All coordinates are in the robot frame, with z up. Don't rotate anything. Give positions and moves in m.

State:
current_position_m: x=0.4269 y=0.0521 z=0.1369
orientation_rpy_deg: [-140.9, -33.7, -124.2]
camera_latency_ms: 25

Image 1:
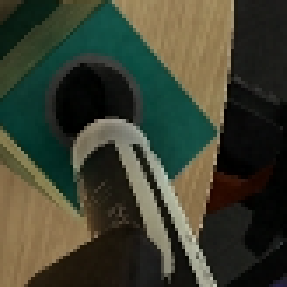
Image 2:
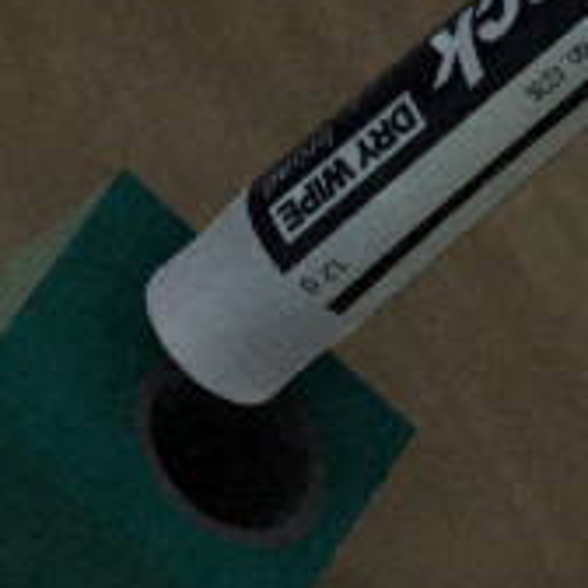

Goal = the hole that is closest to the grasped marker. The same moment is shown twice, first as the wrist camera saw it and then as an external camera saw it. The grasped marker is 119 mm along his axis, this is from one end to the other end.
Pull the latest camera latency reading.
25 ms

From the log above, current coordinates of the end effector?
x=0.4269 y=0.0521 z=0.1369
